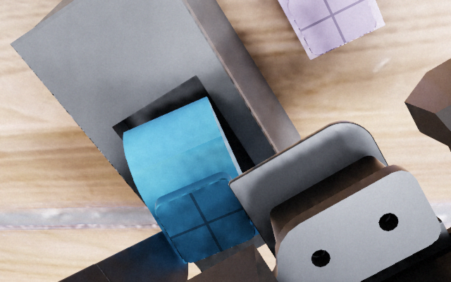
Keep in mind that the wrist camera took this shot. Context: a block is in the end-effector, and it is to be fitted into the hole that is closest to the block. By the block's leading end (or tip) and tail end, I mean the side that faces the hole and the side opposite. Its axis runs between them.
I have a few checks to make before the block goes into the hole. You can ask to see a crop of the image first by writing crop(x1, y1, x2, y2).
crop(80, 0, 360, 280)
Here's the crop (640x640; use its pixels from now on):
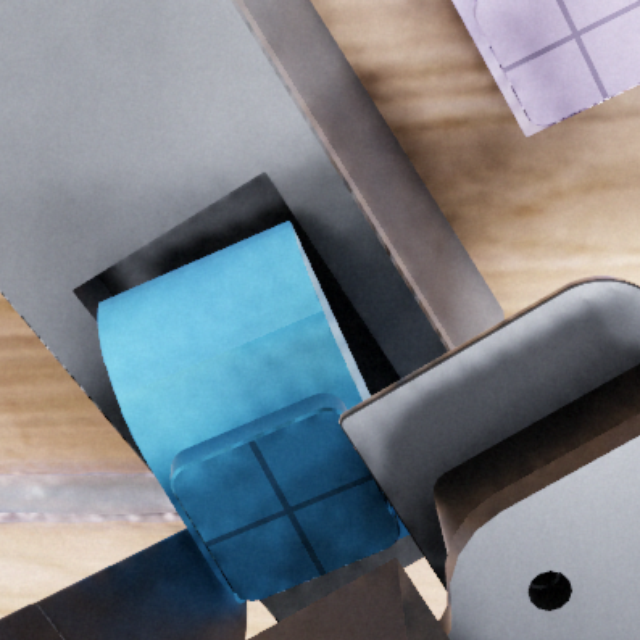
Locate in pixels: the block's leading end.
[258, 386]
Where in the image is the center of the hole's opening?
[257, 356]
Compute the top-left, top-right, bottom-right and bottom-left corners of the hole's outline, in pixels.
[71, 290], [265, 171], [425, 416], [251, 515]
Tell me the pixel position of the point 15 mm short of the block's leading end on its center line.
[263, 435]
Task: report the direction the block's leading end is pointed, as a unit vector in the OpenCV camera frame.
[-0.12, -0.42, 0.90]
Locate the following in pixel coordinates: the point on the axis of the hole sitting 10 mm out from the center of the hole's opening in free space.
[260, 385]
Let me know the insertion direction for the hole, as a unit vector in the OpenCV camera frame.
[-0.11, -0.42, 0.90]
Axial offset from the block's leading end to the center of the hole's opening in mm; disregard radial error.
5 mm
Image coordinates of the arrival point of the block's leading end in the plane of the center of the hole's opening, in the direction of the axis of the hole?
[257, 373]
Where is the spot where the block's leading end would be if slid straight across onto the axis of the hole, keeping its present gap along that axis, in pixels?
[258, 369]
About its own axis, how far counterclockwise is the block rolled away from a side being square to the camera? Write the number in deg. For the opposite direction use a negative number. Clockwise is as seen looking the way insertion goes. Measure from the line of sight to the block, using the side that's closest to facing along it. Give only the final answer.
19
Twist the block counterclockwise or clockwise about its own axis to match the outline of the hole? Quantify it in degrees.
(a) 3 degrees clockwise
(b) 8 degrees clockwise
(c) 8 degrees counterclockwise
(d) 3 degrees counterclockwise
c
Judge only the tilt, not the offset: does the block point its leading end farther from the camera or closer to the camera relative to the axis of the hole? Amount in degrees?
1 degree closer
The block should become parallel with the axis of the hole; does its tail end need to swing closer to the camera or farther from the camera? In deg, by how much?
1 degree closer
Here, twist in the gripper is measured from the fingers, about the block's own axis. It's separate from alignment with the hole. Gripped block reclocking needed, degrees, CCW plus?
+8°
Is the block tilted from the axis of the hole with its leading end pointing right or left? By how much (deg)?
0 degrees
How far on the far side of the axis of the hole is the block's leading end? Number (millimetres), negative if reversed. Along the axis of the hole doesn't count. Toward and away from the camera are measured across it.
3
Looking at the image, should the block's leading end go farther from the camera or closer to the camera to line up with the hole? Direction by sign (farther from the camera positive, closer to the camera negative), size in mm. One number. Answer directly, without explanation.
-3
